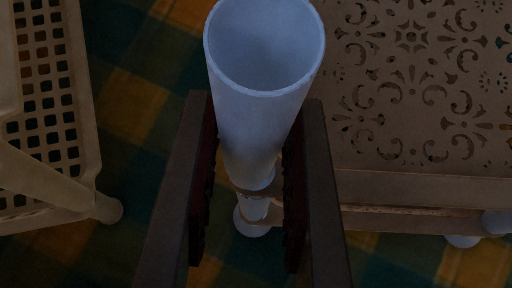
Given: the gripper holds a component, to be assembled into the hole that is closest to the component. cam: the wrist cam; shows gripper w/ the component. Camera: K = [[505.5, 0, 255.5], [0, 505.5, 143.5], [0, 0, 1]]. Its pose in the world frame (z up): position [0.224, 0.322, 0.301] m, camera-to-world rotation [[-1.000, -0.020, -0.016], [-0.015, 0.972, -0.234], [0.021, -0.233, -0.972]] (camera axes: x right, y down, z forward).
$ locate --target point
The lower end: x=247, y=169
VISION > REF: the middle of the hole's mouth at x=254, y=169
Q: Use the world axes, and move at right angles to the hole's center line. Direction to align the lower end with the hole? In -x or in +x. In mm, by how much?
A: -x, 2.5 mm
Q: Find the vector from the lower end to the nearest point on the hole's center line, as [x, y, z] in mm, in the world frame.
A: [-2.5, -0.6, 0.0]
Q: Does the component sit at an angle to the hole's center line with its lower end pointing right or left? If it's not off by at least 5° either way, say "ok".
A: ok
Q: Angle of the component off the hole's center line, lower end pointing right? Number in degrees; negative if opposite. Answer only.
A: -1
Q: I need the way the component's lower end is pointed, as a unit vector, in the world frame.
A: [0.02, -0.02, -1.00]
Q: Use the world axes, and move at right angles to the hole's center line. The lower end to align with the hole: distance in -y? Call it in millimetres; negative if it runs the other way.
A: +0.6
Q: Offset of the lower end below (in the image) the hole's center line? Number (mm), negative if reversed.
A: +0.5
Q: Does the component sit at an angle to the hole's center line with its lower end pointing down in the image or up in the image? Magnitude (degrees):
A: up, 1°
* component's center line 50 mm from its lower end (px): x=251, y=141
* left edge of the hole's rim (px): x=232, y=169
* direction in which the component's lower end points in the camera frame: [-0.04, 0.21, 0.98]
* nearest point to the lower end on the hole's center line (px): x=254, y=168
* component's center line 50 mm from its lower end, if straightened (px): x=248, y=136
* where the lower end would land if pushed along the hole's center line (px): x=247, y=170
